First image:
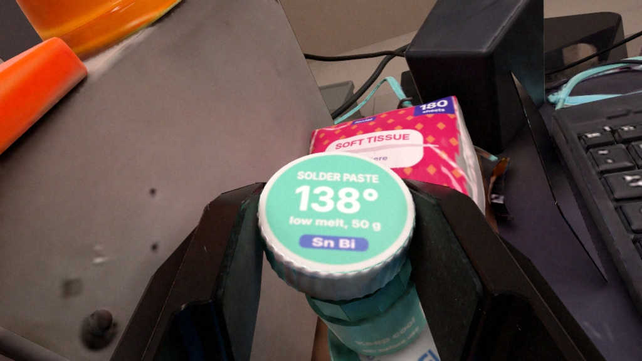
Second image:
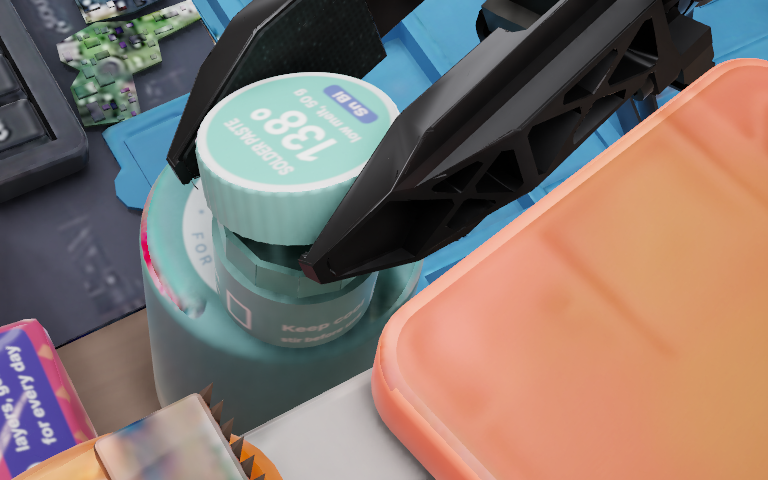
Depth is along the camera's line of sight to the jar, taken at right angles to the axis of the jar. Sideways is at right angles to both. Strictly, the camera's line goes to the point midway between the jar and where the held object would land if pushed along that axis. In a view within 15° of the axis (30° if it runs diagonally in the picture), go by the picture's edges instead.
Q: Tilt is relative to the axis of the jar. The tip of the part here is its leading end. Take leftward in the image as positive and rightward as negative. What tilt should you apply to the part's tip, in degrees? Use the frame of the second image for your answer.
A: 11°

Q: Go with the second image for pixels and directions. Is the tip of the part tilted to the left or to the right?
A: The tip is tilted to the right.

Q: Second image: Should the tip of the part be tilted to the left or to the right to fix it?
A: The tip should be tilted to the left.

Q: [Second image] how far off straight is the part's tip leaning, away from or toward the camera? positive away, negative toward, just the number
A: -20°

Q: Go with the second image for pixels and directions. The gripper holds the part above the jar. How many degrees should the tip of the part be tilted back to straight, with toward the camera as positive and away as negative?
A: -20°
